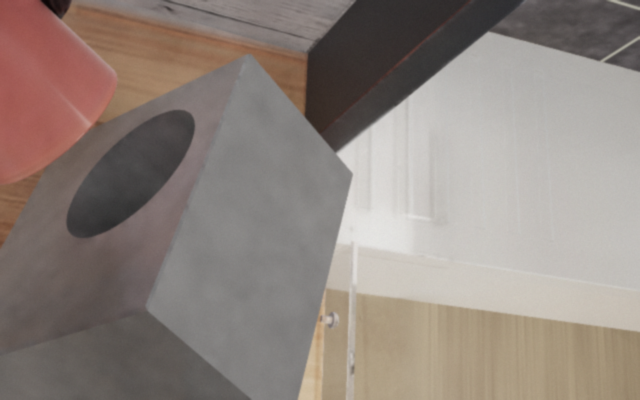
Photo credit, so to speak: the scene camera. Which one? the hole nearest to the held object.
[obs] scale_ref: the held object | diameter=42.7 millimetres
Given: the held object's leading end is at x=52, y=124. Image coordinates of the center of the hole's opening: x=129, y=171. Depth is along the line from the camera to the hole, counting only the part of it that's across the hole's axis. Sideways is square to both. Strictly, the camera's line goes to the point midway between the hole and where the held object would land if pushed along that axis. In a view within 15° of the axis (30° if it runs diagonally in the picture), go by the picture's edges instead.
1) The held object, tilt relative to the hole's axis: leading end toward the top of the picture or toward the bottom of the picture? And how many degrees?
down, 3 degrees
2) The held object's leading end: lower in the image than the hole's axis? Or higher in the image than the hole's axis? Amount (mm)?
lower, 5.0 mm
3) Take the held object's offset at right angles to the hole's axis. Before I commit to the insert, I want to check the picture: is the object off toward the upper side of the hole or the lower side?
It's off toward the lower side in the picture.
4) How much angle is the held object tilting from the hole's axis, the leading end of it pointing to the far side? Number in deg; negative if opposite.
2
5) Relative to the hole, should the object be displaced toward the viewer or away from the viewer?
Toward the viewer
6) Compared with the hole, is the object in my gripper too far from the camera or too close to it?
It's too far from the camera.
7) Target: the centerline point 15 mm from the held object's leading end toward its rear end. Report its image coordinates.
x=12, y=82
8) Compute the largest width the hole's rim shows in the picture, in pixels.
169 px
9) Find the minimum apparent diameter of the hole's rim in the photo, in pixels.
64 px
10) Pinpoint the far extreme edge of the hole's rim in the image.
x=107, y=151
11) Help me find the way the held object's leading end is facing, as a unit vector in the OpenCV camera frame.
[0.52, 0.66, 0.55]
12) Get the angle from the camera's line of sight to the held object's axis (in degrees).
71 degrees
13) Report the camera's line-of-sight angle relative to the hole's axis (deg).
68 degrees
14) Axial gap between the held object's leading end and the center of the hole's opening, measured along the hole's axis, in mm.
23.4 mm
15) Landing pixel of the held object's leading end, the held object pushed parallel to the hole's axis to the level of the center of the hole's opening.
x=114, y=182
